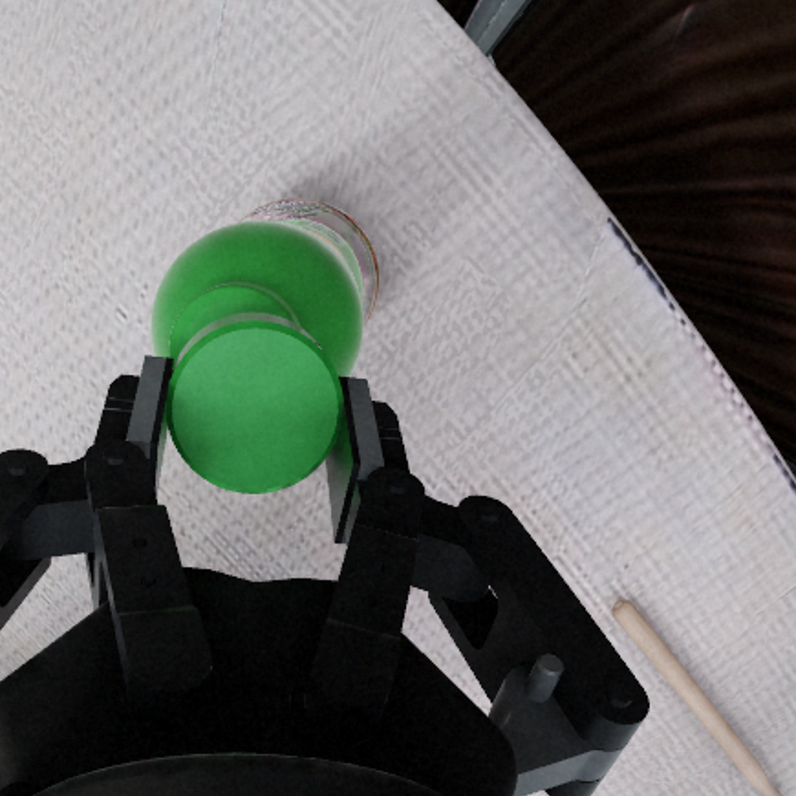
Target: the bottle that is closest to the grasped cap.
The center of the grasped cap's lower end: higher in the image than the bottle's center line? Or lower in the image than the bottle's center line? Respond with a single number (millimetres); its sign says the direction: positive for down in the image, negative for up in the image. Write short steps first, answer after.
Leading end at [252, 394], bottle at [233, 353]
Gap along the axis ≈ 10.0 mm
Pushed straight on, it lands at [256, 386]
Its miss has a component of 32.6 px down in the image
Scale that way ≈ 3.91 px/mm
Offset = 32.6 / 3.91 = 8.3 mm
Final answer: 8.3
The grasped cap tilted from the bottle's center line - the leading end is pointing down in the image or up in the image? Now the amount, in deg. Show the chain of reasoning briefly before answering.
Leading end at [252, 394]
10 mm back along its center line: [254, 403]
If it were straight, that would be at [247, 403]
The difference has a component of 0.2 px down in the image
At about 4.24 px/mm, that's 0.2 / 4.24 = 0.0 mm
Its tail end leans asin(0.0 / 10) = 0° that way
Final answer: 0°
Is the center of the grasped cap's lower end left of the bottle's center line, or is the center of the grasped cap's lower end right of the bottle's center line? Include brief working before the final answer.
Leading end at [252, 394], bottle at [233, 353]
Gap along the axis ≈ 10.0 mm
Pushed straight on, it lands at [256, 386]
Its miss has a component of 24.1 px right
Scale that way ≈ 3.95 px/mm
Offset = 24.1 / 3.95 = 6.1 mm
Final answer: right
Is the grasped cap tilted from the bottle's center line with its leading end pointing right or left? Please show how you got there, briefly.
Leading end at [252, 394]
10 mm back along its center line: [254, 403]
If it were straight, that would be at [247, 403]
The difference has a component of 6.7 px right
At about 4.31 px/mm, that's 6.7 / 4.31 = 1.6 mm
Its tail end leans asin(1.6 / 10) = 9° that way, so its leading end points left
Final answer: left
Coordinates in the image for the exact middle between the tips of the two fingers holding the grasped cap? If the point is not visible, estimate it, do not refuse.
[251, 411]
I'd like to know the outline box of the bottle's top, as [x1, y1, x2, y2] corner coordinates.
[168, 287, 299, 417]
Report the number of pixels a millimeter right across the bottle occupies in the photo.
4.0
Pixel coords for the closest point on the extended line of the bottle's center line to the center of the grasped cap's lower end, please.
[227, 359]
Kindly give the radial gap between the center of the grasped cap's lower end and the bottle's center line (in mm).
10.3 mm
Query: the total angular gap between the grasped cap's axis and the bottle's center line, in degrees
9°
